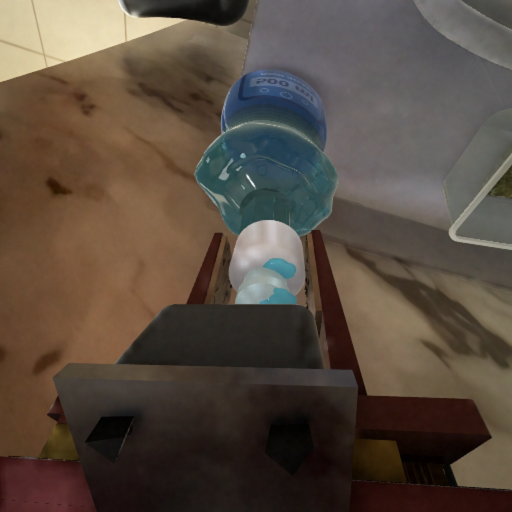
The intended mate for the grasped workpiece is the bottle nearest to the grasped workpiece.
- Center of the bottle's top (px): (264, 240)
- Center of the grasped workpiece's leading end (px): (268, 251)
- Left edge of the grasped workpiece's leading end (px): (235, 248)
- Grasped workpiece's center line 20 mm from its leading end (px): (266, 275)
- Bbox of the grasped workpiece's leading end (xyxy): [235, 220, 302, 278]
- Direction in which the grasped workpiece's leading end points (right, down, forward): [0.08, -0.51, 0.86]
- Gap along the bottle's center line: 7.5 mm
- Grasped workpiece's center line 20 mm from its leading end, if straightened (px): (266, 284)
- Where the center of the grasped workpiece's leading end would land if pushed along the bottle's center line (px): (269, 240)
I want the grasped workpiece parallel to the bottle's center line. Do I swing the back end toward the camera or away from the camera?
Away
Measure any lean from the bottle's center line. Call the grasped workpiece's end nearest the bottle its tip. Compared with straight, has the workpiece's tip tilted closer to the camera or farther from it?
Farther from the camera.
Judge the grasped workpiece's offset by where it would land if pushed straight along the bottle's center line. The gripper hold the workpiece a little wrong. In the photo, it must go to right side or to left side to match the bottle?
Left side
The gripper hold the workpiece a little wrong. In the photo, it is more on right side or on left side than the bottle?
Right side
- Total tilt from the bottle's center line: 14°
